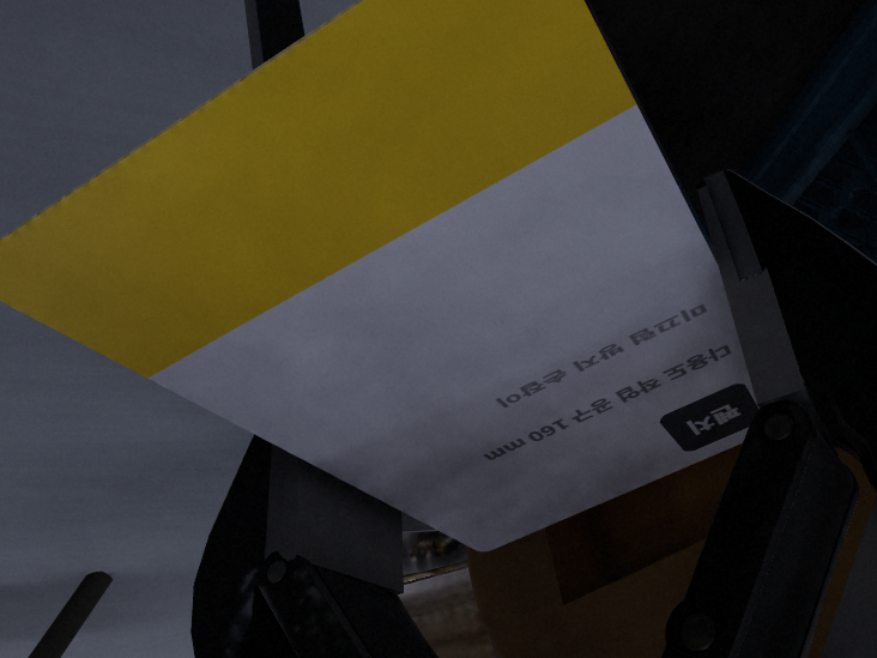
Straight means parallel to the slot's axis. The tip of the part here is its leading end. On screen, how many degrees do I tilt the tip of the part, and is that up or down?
11.8°, up
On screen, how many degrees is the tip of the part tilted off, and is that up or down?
11.8°, down
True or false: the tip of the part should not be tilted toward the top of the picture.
False
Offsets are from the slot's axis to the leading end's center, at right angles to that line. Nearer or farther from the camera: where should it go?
nearer
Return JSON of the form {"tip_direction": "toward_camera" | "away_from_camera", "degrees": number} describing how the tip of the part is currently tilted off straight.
{"tip_direction": "away_from_camera", "degrees": 2.3}
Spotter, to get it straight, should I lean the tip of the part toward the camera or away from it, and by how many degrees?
Toward the camera, 2.3°
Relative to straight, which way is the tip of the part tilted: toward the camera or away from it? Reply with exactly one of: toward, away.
away
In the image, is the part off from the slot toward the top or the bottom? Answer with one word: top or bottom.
top
